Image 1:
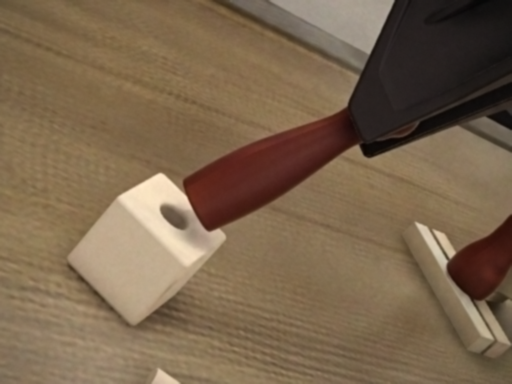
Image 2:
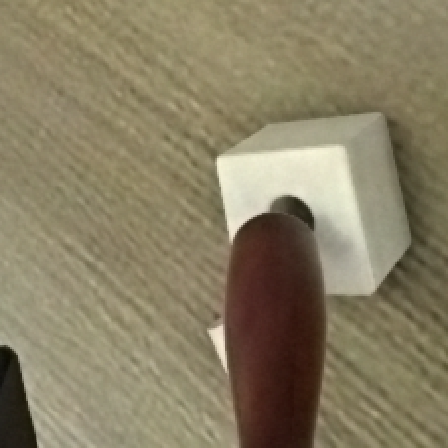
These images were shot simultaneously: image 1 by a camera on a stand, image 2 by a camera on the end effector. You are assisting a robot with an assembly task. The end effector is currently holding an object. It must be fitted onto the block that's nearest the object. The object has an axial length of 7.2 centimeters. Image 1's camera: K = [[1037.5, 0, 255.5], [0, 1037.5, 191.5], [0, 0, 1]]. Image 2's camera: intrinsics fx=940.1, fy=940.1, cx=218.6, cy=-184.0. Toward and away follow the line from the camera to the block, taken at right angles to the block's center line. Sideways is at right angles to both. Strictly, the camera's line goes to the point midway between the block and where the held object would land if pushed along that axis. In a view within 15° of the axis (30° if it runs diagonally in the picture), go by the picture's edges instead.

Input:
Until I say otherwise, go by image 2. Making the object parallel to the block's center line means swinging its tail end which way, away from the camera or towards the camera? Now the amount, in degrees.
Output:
7° away

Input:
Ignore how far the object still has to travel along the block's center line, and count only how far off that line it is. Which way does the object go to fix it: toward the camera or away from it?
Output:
Toward the camera, 2.0 mm.

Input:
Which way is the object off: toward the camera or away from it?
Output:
Away from the camera, 2.0 mm.

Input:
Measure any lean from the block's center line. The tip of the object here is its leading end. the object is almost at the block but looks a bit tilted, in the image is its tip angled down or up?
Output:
its tip is angled up.

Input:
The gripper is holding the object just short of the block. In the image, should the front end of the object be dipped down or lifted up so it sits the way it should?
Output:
down

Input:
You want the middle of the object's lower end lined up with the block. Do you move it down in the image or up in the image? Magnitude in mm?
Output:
1.6 mm up
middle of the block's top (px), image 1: (175, 216)
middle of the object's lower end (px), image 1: (195, 206)
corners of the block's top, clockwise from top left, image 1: (117, 194), (162, 170), (229, 236), (190, 267)
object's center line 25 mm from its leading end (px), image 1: (272, 168)
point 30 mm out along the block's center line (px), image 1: (237, 145)
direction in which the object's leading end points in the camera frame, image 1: [-0.89, 0.44, 0.07]
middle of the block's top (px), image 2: (289, 223)
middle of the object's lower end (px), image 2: (274, 248)
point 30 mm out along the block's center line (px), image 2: (224, 281)
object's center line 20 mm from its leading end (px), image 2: (277, 323)
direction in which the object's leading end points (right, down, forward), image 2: [0.03, -0.20, 0.98]
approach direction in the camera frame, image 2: [0.45, 0.04, 0.89]
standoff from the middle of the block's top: 7.3 mm
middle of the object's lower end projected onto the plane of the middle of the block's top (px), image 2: (288, 235)
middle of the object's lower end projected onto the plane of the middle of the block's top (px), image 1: (180, 222)
